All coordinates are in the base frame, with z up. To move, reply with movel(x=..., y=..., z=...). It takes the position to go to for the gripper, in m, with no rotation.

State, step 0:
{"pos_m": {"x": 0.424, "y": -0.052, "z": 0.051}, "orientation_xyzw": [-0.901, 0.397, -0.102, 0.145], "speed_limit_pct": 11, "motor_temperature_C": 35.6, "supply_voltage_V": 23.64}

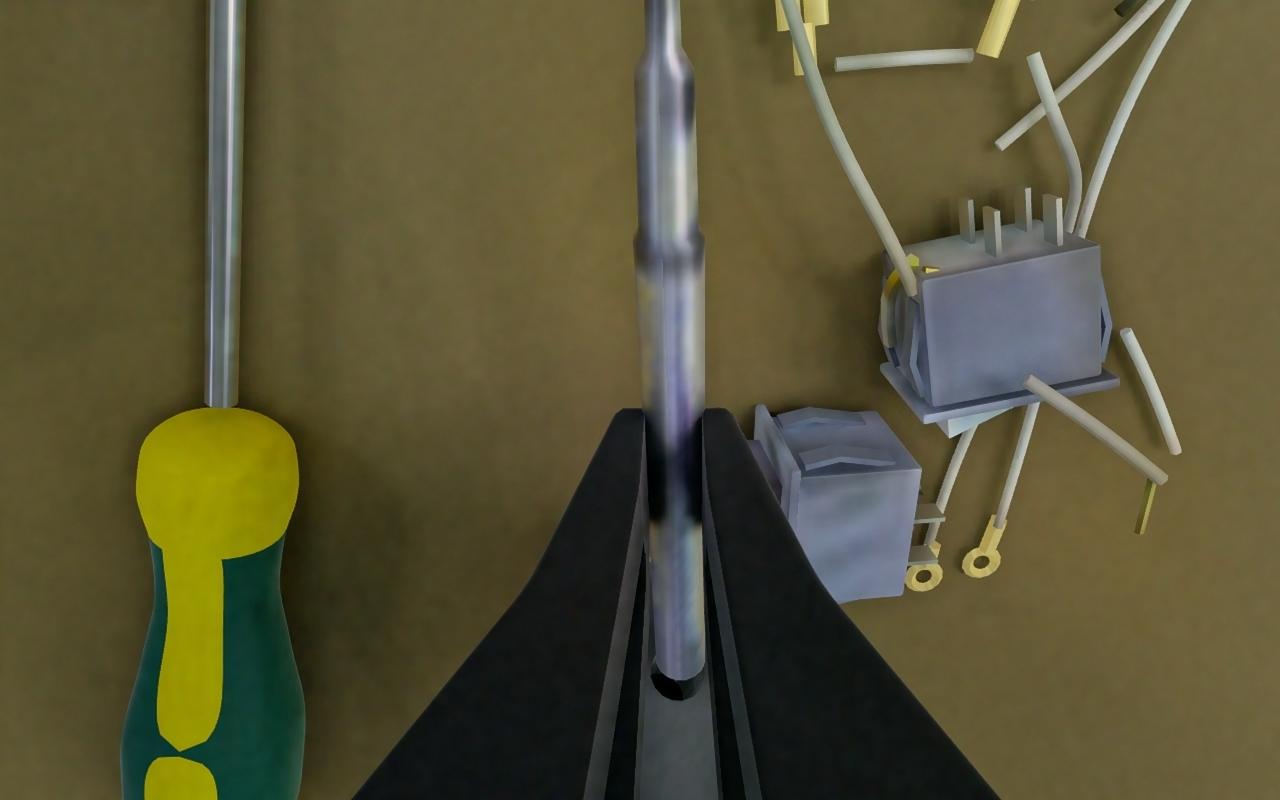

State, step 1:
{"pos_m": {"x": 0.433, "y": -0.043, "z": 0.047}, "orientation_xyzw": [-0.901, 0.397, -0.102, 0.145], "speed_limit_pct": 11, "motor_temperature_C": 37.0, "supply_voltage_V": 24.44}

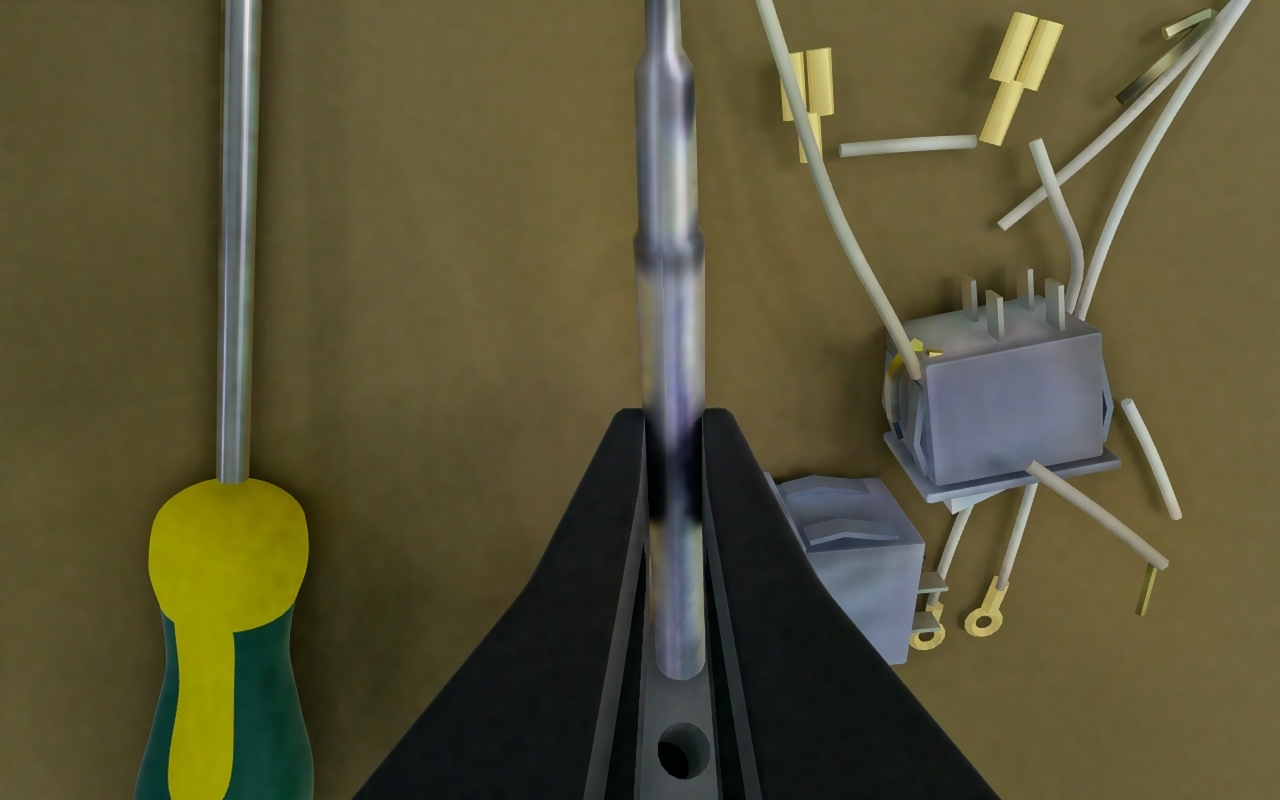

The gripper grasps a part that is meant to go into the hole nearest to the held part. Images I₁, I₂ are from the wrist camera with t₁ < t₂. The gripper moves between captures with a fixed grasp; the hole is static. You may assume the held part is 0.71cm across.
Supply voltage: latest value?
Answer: 24.44 V
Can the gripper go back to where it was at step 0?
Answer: movel(x=0.424, y=-0.052, z=0.051)
